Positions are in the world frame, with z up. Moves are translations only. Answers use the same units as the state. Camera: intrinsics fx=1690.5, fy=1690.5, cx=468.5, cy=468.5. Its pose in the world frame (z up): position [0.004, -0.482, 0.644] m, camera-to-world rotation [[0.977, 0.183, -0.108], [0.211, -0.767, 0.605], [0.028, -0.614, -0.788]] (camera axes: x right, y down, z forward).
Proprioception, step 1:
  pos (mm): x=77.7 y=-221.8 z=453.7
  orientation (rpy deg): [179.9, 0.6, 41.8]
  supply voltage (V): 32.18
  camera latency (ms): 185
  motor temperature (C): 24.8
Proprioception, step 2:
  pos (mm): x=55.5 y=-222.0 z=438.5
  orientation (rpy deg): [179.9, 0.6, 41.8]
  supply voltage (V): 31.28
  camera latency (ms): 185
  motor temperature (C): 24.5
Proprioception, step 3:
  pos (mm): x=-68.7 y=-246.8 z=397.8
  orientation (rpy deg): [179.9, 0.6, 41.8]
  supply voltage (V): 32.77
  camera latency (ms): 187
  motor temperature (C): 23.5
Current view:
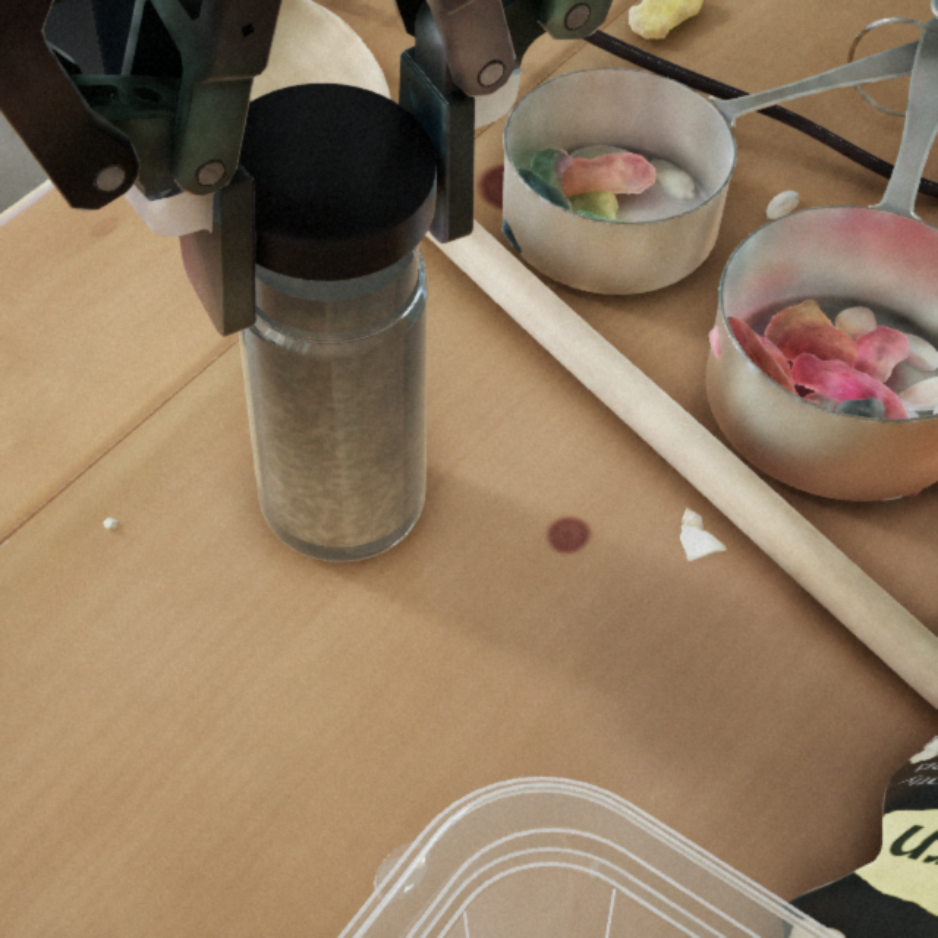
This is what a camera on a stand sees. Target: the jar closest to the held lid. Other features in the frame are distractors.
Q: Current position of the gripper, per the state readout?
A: x=-68.7 y=-246.8 z=397.8
